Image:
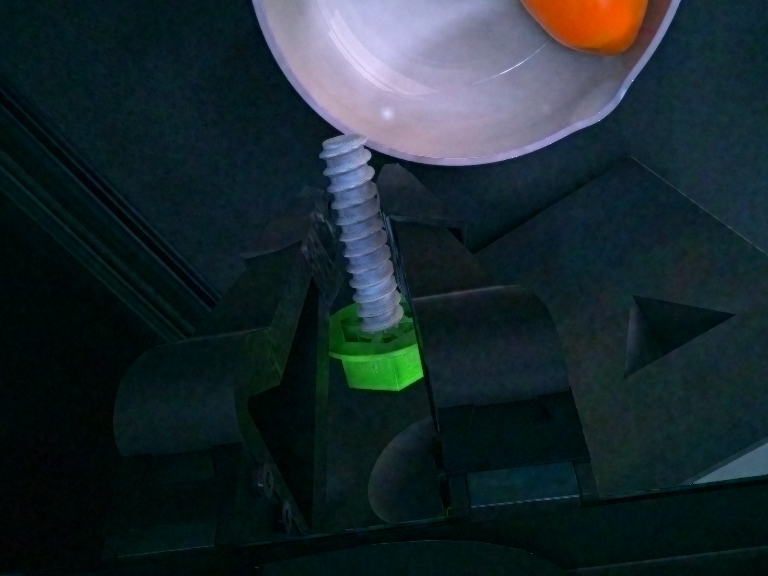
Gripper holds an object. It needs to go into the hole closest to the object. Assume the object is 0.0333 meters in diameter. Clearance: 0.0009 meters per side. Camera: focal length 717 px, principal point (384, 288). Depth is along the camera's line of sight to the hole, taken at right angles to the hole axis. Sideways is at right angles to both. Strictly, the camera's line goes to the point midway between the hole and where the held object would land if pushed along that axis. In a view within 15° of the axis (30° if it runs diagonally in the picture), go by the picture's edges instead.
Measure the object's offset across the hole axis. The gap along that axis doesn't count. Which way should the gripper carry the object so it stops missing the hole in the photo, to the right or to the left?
It should carry it to the left.
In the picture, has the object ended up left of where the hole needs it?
No
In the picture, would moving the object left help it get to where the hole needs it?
Yes
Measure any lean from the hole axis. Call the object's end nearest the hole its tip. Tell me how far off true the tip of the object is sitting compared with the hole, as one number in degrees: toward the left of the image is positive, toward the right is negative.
23°
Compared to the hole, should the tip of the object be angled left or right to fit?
Right.
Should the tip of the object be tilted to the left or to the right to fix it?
The tip should be tilted to the right.
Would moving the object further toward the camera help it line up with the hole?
Yes
